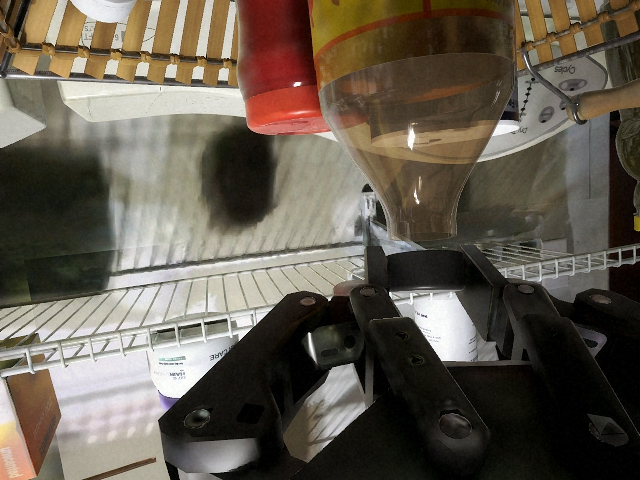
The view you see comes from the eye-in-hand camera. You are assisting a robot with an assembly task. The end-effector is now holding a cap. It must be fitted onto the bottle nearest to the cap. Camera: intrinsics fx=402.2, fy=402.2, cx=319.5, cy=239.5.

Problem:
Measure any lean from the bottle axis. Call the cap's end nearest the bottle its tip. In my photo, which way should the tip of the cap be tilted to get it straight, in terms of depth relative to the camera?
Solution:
Toward the camera
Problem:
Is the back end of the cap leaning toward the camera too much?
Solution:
Yes
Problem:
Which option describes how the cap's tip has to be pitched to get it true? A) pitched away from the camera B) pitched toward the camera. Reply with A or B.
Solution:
B
